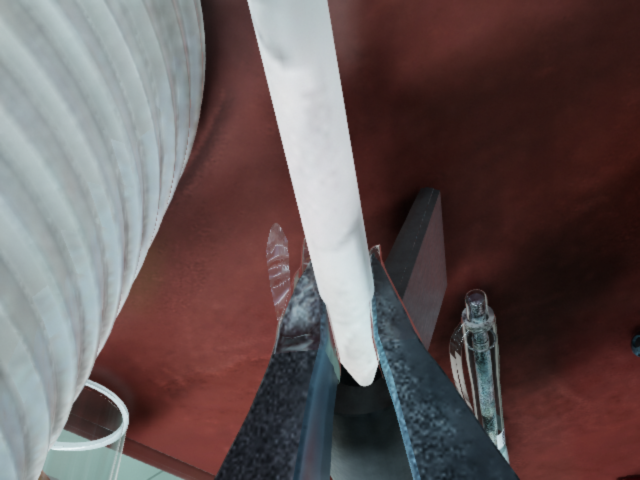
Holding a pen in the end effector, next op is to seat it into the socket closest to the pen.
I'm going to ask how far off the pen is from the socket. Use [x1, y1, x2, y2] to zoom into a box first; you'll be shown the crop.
[270, 280, 470, 480]
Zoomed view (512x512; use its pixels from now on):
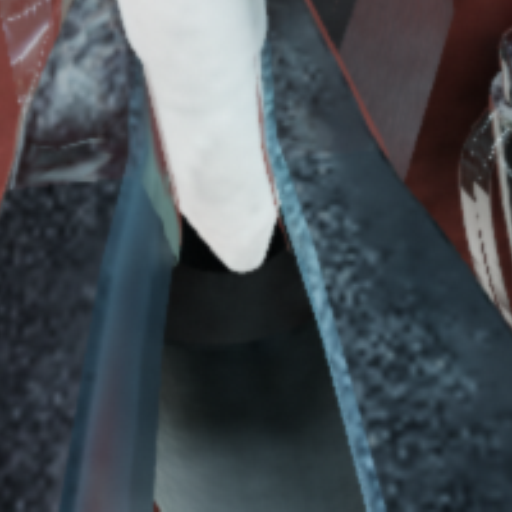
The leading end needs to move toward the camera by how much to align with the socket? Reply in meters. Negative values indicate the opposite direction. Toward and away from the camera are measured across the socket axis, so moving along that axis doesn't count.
-0.0065
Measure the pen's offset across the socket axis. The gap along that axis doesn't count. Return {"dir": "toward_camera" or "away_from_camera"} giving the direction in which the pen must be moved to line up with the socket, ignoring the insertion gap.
{"dir": "away_from_camera"}
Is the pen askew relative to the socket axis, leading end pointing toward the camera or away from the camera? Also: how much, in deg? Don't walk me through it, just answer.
away, 1 degree
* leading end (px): (243, 253)
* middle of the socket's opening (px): (227, 207)
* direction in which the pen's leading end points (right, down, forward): [0.16, 0.70, 0.70]
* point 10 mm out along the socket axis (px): (210, 133)
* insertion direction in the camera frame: [0.17, 0.70, 0.69]
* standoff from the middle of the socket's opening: 0.0024 m
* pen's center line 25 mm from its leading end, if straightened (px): (198, 49)
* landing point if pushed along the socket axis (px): (247, 270)
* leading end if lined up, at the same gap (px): (223, 190)
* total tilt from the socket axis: 1 degree
